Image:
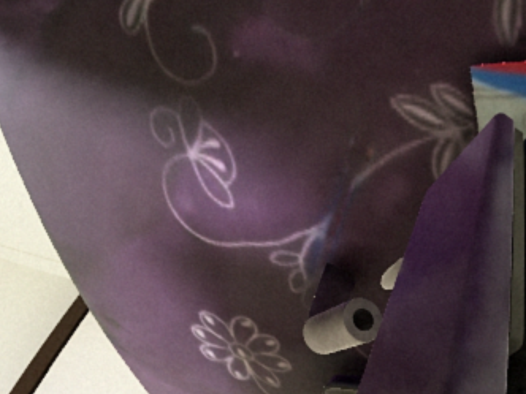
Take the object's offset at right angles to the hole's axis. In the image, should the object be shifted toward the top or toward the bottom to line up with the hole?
Toward the bottom

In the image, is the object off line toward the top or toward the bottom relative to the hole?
Toward the top

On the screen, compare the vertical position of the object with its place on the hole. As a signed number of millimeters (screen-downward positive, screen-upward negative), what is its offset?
-5.9 mm
